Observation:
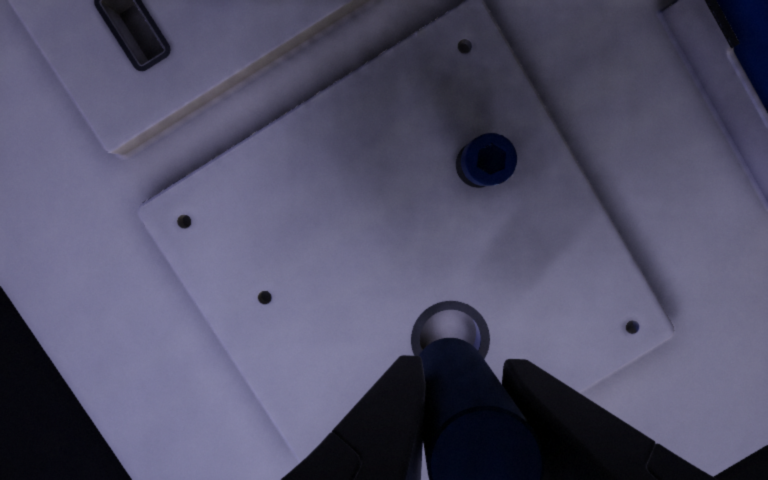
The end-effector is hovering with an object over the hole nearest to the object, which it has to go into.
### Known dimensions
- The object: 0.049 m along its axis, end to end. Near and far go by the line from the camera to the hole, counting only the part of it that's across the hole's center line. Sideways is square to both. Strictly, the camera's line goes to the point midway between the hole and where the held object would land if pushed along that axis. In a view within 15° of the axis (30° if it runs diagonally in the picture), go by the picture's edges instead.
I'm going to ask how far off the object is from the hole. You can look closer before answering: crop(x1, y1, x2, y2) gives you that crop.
crop(290, 230, 540, 480)
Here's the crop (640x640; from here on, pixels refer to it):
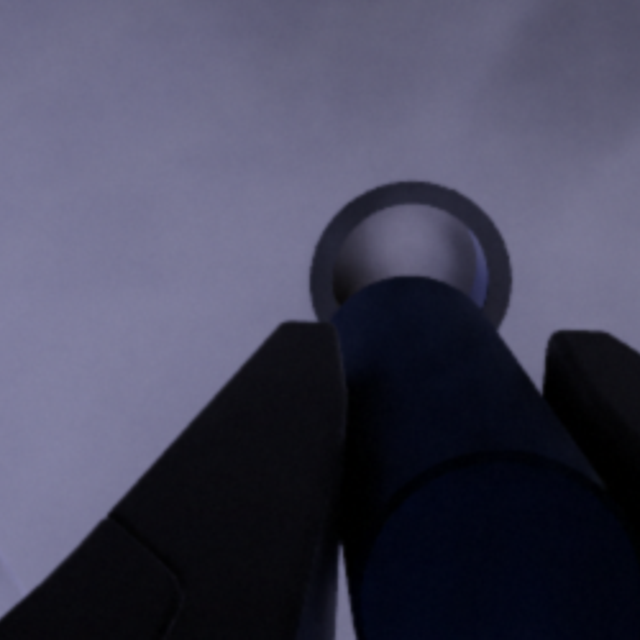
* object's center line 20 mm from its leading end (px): (436, 436)
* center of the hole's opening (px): (410, 281)

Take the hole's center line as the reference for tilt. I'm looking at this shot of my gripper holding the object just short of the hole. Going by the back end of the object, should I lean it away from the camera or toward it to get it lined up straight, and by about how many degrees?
Away from the camera, 3.3°

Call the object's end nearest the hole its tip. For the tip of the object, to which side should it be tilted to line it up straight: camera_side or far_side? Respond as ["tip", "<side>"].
["tip", "camera_side"]
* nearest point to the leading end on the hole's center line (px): (458, 374)
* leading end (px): (408, 366)

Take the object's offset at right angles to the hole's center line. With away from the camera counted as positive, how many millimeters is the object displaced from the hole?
-2.5 mm

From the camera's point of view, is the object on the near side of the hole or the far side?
The near side.
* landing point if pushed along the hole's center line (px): (371, 275)
